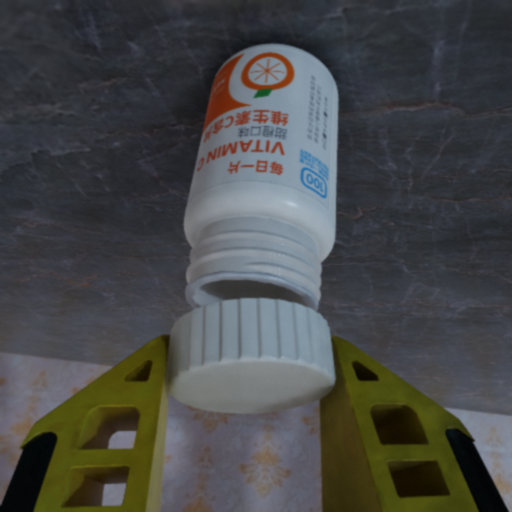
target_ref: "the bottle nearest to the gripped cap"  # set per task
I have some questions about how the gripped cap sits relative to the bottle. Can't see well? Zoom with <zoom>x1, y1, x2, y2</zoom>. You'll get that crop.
<zoom>130, 230, 370, 470</zoom>
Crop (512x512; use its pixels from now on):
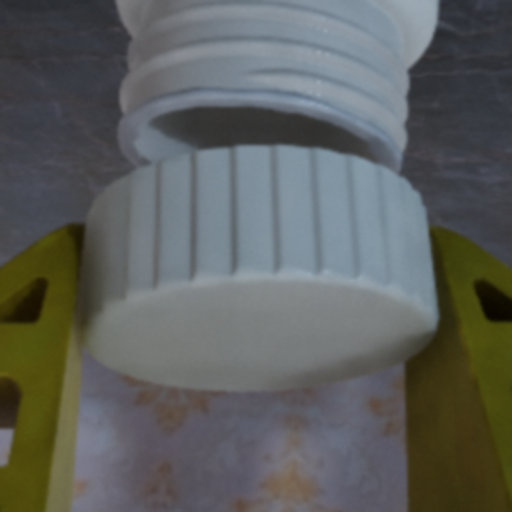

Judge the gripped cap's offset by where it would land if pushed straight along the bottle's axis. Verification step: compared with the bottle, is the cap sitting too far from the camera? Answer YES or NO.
YES

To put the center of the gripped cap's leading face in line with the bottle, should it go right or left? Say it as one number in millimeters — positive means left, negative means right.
1

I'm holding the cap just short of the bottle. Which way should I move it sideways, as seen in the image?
Left.

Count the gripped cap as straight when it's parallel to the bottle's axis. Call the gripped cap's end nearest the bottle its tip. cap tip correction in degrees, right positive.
7

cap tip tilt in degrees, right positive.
-7

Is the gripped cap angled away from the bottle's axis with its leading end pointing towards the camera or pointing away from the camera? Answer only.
away
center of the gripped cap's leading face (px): [256, 226]
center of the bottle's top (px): [257, 159]
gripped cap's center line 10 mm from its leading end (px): [259, 304]
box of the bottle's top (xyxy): [116, 97, 401, 209]
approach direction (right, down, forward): [0.10, -0.88, 0.47]
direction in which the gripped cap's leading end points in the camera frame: [-0.03, -0.83, 0.56]
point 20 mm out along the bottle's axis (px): [238, 319]
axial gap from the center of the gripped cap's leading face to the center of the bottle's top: 8 mm
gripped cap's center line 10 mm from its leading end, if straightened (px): [247, 306]
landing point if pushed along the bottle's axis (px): [263, 168]
